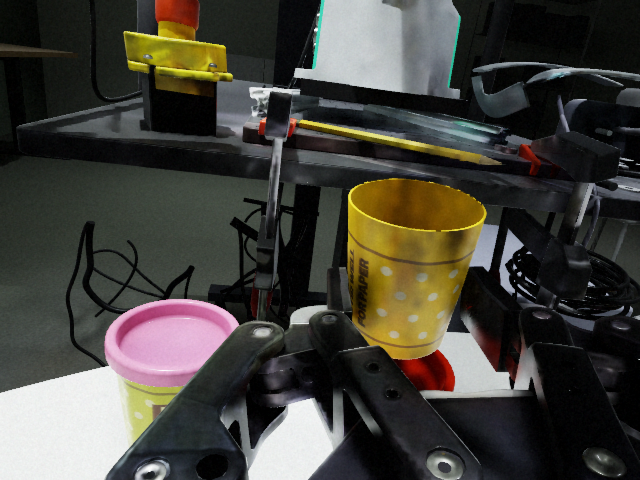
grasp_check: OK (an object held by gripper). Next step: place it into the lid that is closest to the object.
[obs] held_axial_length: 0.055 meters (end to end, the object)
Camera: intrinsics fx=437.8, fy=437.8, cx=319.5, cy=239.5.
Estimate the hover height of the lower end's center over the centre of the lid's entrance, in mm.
9.9 mm
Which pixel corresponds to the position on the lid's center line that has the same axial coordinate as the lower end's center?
[394, 339]
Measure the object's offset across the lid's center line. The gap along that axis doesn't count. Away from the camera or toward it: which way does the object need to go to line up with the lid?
toward
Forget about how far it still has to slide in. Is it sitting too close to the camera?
No
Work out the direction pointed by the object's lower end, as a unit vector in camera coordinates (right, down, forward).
[-0.05, 0.89, 0.46]
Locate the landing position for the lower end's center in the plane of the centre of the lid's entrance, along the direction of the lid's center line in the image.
[390, 350]
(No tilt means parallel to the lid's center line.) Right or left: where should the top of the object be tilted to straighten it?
right
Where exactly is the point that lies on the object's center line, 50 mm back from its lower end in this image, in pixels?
[414, 215]
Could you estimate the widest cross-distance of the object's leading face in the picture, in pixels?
95 px
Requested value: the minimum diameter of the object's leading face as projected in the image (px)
58 px
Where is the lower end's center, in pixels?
[395, 329]
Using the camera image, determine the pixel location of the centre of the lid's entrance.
[389, 360]
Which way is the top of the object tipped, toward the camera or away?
toward
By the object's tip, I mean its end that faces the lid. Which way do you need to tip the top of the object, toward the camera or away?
away
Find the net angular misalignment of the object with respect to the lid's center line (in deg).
7 degrees
